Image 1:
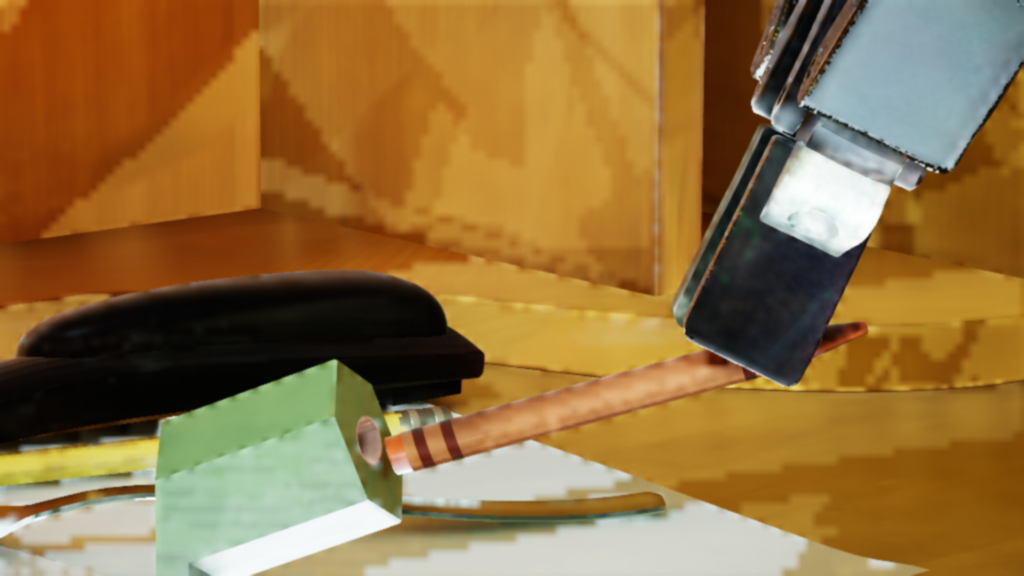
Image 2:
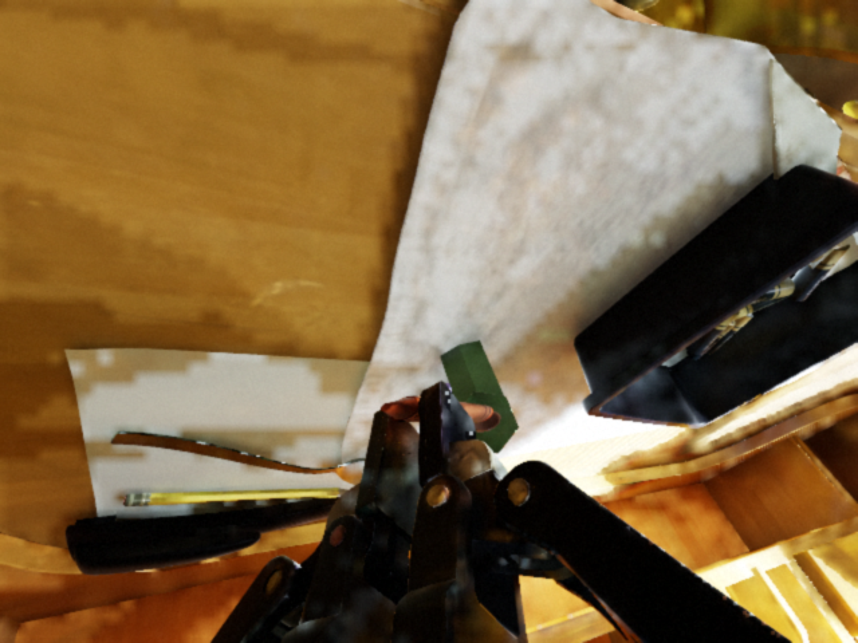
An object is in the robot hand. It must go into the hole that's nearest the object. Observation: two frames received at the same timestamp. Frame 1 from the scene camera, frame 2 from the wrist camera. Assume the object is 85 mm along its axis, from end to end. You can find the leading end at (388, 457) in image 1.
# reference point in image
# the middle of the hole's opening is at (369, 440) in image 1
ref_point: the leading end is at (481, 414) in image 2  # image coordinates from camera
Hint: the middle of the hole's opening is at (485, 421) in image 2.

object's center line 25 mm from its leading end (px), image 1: (530, 418)
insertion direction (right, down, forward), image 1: [-0.91, 0.33, 0.25]
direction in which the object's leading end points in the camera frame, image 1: [-0.96, 0.26, -0.01]
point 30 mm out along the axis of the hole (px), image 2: (482, 422)
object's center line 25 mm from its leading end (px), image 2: (462, 412)
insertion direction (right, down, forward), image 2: [0.17, 0.22, 0.96]
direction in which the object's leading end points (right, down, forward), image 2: [0.43, 0.22, 0.87]
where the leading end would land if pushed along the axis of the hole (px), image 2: (482, 414)
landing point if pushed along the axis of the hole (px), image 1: (378, 460)
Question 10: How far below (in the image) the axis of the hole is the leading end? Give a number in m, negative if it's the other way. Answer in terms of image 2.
-0.003
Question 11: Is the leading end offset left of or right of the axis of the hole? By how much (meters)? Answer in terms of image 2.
0.002 m left
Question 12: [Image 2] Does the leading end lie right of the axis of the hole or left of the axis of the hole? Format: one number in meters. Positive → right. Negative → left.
-0.002
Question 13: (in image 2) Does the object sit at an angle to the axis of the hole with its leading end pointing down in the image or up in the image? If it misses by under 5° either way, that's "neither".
neither
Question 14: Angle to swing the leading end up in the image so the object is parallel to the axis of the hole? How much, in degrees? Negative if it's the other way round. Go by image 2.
+0.9
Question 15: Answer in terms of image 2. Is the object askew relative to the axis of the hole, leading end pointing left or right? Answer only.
right
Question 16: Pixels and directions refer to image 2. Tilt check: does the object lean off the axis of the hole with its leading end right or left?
right
